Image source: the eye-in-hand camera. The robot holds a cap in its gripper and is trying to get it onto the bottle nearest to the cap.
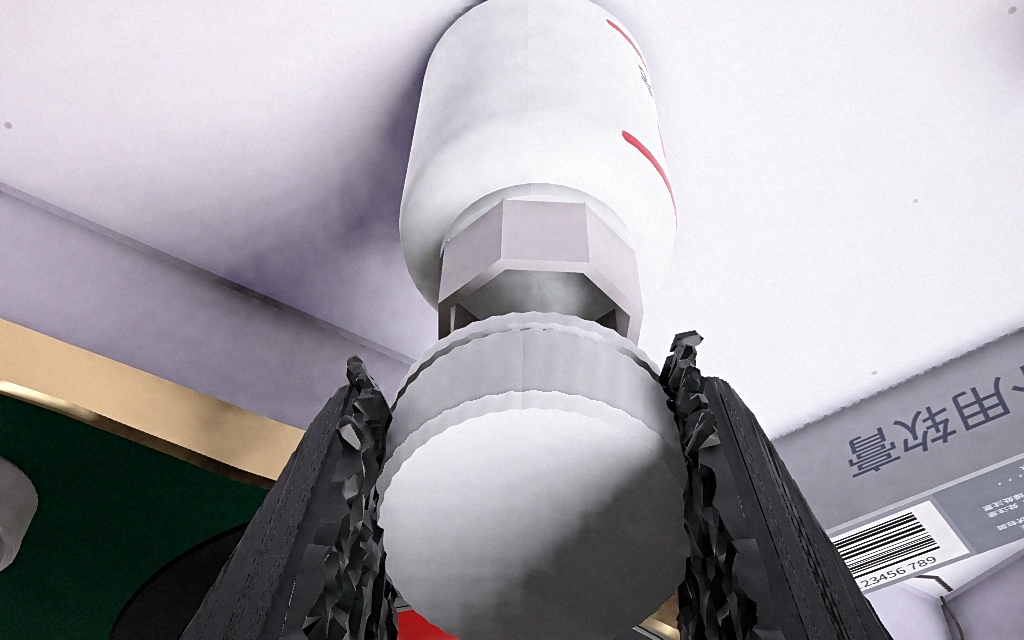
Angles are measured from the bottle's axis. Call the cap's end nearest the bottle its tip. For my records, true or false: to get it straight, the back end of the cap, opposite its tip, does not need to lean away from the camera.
False
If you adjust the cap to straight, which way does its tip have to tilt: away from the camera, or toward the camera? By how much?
Toward the camera, 14 degrees
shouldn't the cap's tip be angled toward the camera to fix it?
yes
